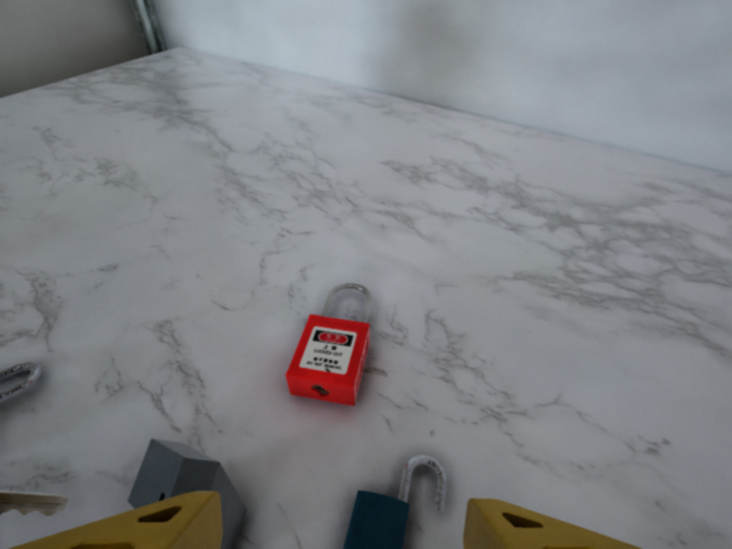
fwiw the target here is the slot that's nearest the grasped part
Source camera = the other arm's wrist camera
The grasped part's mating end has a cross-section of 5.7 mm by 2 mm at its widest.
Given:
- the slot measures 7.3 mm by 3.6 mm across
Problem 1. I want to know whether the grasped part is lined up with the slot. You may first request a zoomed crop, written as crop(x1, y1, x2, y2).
crop(0, 259, 290, 549)
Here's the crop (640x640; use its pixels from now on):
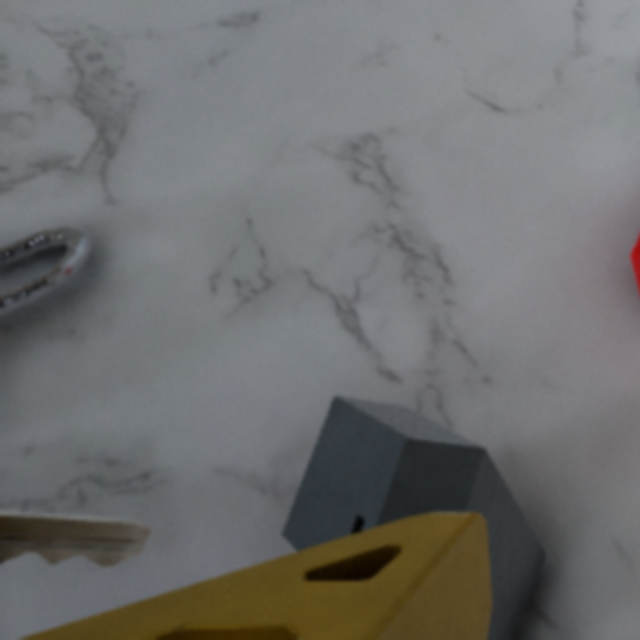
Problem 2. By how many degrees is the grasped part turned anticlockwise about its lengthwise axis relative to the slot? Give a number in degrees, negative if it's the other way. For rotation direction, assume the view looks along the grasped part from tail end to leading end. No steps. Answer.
+2
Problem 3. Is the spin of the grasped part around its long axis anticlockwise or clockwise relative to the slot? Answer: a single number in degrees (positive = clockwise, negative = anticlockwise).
-2
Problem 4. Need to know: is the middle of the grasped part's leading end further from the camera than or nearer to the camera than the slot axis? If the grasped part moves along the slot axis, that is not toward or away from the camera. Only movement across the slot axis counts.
nearer
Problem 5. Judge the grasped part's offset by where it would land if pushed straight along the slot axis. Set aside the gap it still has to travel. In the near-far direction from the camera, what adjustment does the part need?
Move it farther from the camera.
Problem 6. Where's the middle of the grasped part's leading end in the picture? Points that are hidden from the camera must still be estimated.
(145, 541)
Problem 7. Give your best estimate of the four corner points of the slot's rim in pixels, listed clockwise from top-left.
(357, 514), (365, 520), (347, 569), (340, 562)
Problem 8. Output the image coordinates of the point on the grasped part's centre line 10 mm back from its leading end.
(60, 538)
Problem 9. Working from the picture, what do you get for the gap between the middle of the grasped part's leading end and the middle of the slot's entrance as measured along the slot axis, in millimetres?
30.5
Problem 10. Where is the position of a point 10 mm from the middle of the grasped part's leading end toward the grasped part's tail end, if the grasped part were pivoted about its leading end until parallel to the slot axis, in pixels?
(60, 537)
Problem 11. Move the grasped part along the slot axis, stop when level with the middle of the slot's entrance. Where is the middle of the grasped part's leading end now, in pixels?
(360, 551)
